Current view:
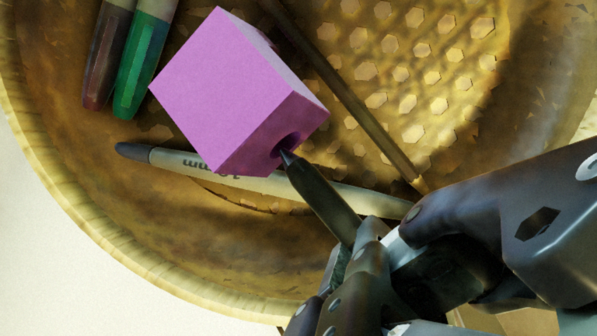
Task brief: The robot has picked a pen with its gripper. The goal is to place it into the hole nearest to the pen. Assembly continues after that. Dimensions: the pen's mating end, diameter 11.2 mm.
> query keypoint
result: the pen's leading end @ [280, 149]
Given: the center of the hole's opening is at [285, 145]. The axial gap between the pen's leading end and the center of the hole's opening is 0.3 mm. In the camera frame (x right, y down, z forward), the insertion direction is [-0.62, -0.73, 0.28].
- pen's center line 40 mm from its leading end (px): [350, 230]
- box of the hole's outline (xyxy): [269, 131, 300, 158]
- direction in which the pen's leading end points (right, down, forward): [-0.62, -0.73, 0.29]
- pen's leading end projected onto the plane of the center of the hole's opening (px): [280, 149]
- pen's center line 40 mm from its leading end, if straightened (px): [349, 231]
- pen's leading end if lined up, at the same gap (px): [285, 145]
